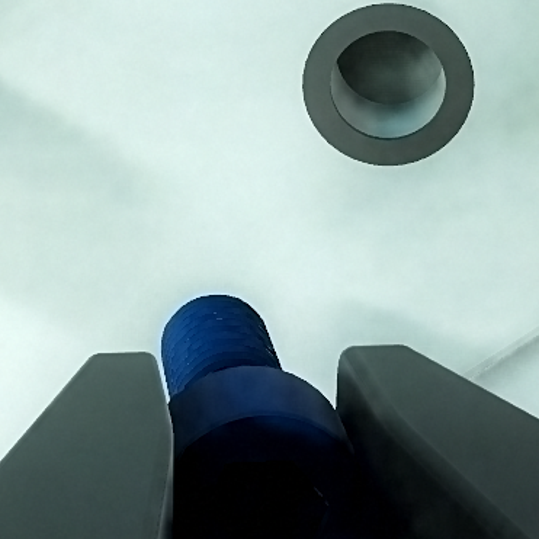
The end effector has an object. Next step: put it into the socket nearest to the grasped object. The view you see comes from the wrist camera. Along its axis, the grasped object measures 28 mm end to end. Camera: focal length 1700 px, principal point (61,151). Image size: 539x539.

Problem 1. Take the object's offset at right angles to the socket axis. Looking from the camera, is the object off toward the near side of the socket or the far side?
Far side
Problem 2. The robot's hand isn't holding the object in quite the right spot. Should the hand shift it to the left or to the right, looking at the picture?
It should shift it to the right.
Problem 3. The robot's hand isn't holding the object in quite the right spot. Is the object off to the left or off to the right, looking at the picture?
It's off to the left.
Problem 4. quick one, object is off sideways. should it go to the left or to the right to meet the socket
to the right
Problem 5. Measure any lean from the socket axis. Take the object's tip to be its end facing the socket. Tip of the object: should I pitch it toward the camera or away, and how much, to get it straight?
Toward, 6.0°
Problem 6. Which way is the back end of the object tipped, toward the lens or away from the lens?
Toward the lens
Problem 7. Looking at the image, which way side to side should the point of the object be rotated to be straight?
Right
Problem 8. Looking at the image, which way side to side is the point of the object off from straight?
Left
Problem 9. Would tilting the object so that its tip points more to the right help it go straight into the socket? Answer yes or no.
yes
